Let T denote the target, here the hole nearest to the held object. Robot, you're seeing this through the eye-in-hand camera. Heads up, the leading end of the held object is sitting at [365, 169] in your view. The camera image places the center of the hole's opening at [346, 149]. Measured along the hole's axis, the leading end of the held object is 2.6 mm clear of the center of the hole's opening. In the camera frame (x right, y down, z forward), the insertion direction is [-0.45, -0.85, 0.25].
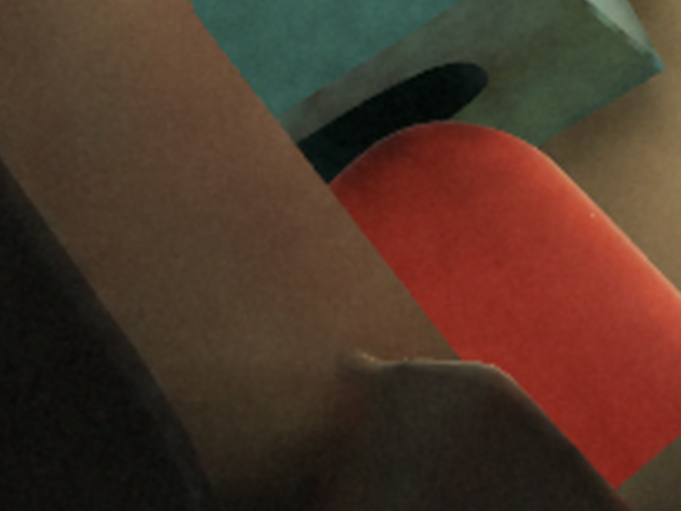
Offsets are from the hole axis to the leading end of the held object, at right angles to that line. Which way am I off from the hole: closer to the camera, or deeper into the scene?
Deeper into the scene.
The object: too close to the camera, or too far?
Too far
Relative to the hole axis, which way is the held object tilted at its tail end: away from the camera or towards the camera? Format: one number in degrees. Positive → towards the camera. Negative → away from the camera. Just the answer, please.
7
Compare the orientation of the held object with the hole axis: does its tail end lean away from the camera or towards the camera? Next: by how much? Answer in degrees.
towards, 7 degrees
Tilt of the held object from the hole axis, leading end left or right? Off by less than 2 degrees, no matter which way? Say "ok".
left
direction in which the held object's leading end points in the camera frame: [-0.58, -0.73, 0.35]
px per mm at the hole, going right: 8.9
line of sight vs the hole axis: 73 degrees
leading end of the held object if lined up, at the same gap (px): [356, 169]
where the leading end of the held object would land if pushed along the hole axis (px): [355, 150]
